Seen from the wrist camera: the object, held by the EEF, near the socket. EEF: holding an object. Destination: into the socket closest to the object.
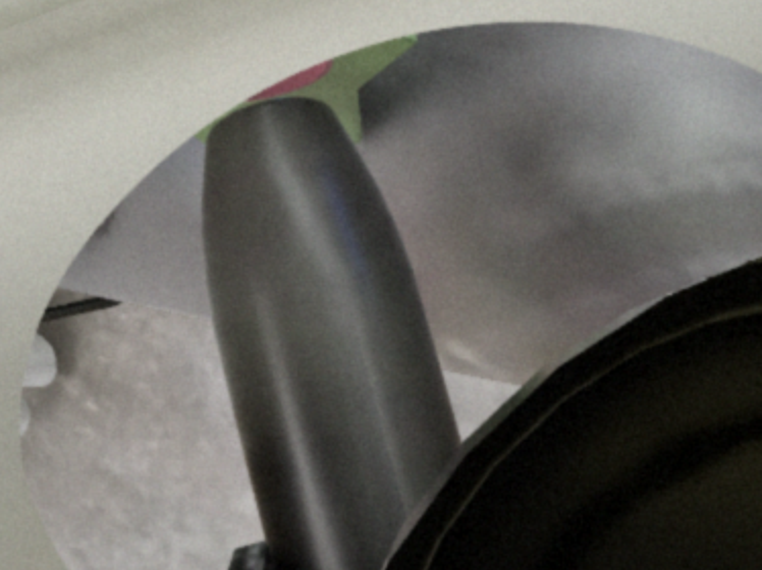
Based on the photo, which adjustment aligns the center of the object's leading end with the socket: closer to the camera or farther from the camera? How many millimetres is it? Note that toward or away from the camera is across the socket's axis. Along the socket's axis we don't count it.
Farther, 1.8 mm
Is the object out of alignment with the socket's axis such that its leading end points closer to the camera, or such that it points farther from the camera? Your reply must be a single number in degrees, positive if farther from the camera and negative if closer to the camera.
4
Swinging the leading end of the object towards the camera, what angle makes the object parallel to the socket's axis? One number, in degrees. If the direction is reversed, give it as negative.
4
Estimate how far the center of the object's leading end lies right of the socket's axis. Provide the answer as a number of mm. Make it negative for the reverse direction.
3.1
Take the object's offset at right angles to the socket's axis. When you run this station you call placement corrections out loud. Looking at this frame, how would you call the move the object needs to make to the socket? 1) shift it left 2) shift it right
1
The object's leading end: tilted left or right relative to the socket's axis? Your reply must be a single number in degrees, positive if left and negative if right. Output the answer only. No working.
5
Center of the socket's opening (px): [245, 74]
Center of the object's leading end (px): [267, 120]
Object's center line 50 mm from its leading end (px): [332, 370]
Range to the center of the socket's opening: 21.5 cm
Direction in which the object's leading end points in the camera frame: [-0.26, -0.95, 0.19]
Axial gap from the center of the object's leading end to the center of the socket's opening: 10.5 mm
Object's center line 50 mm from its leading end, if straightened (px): [306, 377]
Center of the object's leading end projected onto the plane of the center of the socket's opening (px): [260, 69]
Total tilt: 7°
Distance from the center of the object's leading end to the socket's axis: 3.6 mm
